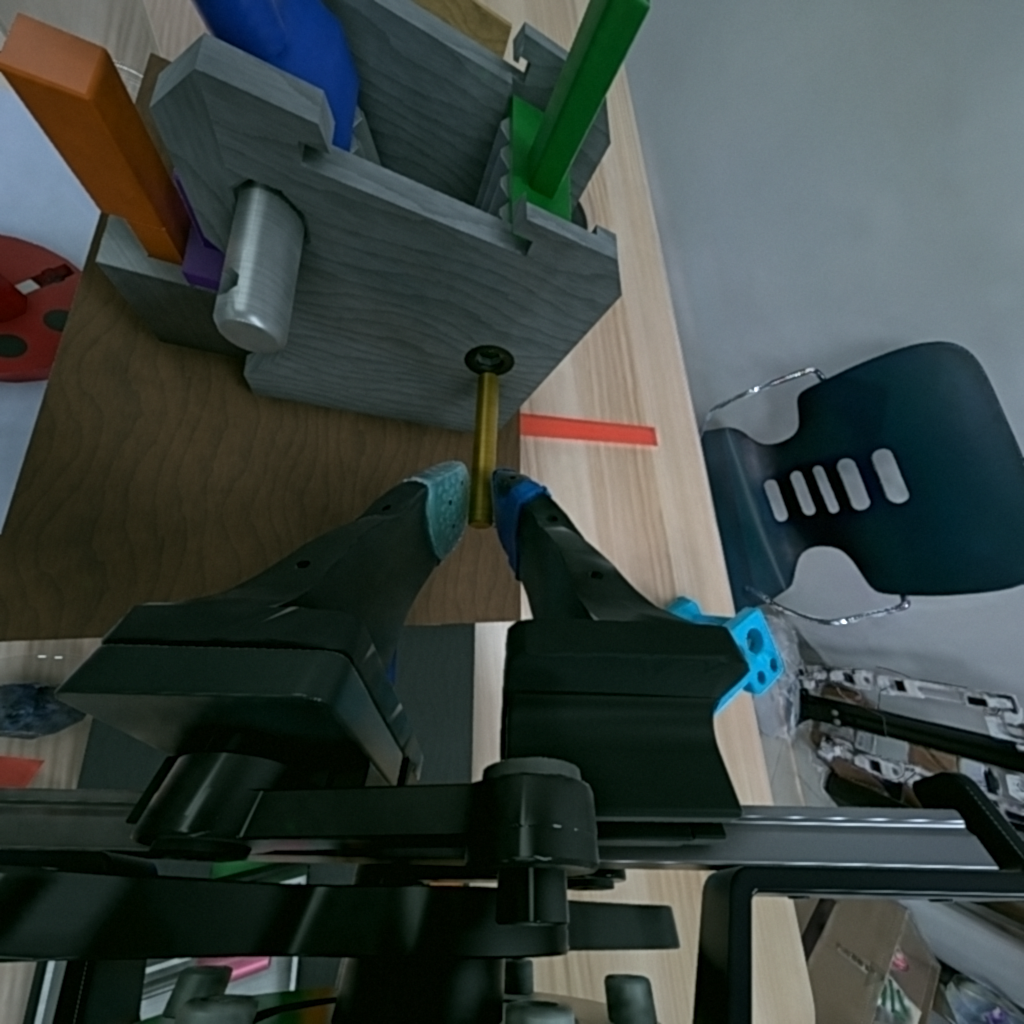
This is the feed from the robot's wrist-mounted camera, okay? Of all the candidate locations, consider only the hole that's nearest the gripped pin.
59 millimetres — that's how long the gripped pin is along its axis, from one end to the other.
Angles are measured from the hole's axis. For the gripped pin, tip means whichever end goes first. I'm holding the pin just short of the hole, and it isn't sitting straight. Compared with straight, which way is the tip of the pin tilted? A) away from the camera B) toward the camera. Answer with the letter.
A
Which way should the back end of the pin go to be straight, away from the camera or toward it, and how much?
Away from the camera, 10 degrees.
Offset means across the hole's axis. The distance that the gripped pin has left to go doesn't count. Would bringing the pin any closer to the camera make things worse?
No
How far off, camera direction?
9.3 mm too far from the camera.
